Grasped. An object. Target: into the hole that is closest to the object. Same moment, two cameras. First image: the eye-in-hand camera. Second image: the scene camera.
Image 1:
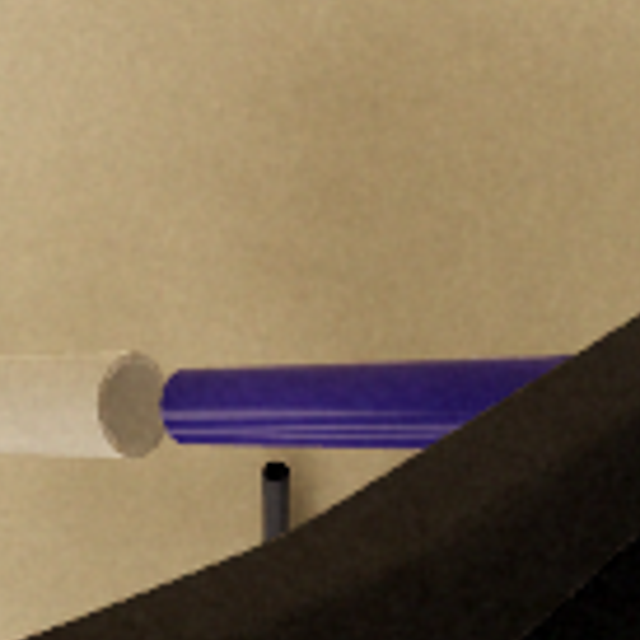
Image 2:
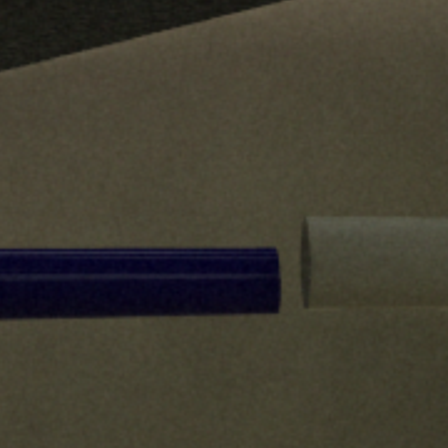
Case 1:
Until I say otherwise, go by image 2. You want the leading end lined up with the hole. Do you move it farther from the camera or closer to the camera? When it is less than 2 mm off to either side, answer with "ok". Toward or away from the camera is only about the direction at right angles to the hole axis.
Closer

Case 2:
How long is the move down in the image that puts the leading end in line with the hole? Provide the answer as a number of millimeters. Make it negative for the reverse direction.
-2
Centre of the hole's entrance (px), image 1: (135, 405)
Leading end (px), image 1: (186, 406)
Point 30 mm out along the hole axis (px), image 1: (473, 406)
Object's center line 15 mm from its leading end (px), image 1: (343, 405)
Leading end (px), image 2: (276, 281)
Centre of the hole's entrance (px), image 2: (305, 263)
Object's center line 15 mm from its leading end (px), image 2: (105, 283)
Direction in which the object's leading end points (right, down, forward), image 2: [0.97, -0.04, 0.26]
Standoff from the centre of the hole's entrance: 2 mm
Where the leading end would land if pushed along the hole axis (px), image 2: (301, 280)
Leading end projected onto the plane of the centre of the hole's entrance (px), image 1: (165, 406)
